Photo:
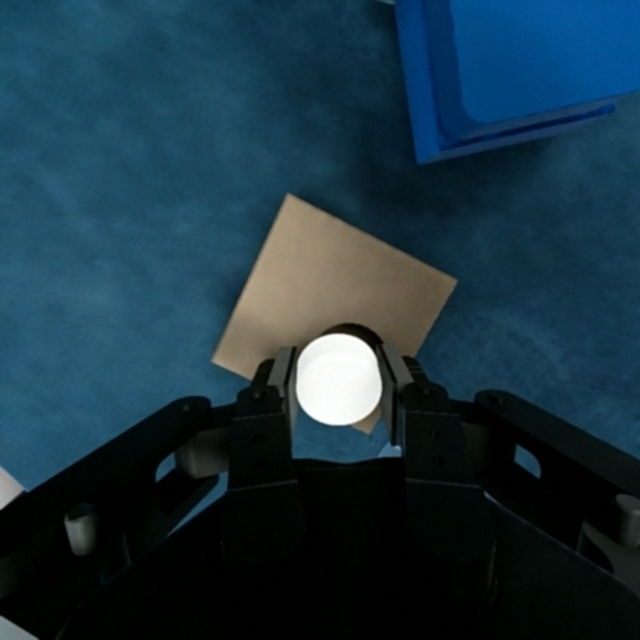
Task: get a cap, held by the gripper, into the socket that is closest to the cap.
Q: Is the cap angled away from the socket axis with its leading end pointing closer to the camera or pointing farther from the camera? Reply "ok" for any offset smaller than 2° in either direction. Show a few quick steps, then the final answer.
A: If it were straight, the cap would be seen about 20° from end-on
It's seen about 30° from end-on
Its back end leans 30 - 20 = 10° farther from the camera, so its leading end points closer to the camera
Answer: closer

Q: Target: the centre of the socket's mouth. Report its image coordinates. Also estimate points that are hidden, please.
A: (348, 361)

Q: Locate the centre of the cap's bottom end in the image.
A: (337, 370)

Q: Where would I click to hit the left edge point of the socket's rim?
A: (308, 367)

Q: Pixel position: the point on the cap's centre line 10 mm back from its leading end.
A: (338, 384)

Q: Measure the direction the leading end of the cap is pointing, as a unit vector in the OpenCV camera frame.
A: [0.00, -0.39, 0.92]

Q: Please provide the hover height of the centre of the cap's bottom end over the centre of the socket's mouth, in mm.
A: 9.2

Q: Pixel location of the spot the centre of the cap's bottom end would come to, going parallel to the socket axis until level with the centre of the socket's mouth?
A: (336, 362)

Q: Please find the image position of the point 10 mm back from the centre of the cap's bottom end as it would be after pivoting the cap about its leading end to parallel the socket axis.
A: (338, 380)
